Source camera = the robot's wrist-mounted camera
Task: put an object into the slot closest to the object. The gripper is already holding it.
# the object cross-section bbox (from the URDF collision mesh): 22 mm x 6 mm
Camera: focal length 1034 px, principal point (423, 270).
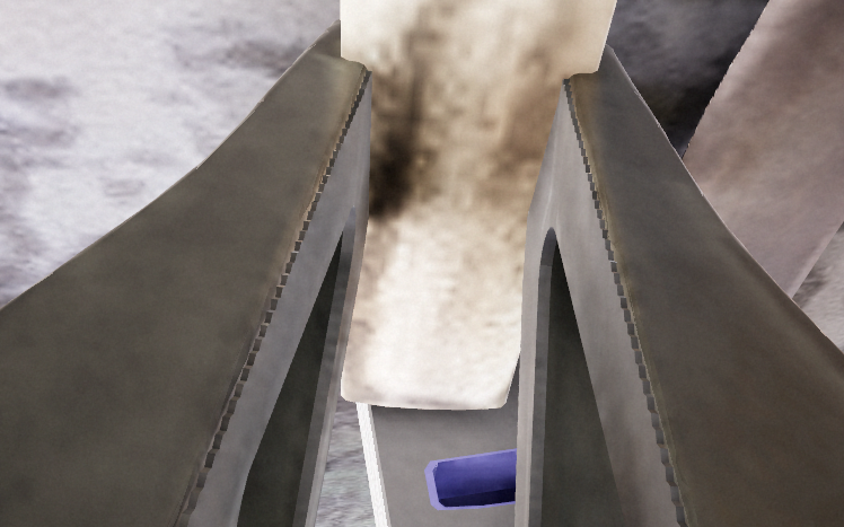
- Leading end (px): (423, 389)
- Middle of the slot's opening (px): (519, 475)
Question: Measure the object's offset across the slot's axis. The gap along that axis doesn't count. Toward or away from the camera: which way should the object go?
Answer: Toward the camera
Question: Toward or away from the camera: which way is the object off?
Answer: Away from the camera
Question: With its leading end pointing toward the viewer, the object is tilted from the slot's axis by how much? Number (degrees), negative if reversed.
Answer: 3
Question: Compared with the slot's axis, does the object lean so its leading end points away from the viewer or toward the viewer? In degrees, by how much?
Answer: 3 degrees toward
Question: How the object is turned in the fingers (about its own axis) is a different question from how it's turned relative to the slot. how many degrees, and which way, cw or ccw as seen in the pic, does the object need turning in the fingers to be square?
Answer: 3° cw
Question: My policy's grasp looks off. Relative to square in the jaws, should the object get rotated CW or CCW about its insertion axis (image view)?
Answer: CW
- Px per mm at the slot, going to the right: 7.5
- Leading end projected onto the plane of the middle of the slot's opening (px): (421, 404)
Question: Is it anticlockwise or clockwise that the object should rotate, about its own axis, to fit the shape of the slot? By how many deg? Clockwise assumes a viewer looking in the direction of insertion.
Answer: 12 degrees anticlockwise
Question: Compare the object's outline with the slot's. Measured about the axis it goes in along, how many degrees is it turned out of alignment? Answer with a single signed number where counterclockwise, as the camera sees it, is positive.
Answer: -12 degrees
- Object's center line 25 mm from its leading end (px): (437, 284)
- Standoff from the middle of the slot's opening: 4.9 mm
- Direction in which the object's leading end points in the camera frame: [-0.06, 0.57, 0.82]
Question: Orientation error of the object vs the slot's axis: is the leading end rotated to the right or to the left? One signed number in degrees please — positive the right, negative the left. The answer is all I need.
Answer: 1
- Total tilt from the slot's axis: 3 degrees
